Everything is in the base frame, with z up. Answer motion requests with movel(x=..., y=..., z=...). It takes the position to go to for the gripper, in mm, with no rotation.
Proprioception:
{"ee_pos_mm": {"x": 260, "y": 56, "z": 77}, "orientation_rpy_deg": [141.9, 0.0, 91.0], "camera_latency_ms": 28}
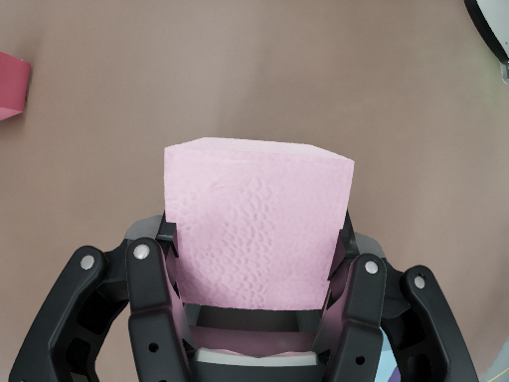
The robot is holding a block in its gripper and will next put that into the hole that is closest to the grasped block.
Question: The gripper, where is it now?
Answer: {"x": 260, "y": 56, "z": 77}

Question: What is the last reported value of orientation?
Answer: [141.9, 0.0, 91.0]

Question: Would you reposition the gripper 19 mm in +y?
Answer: movel(x=260, y=75, z=77)
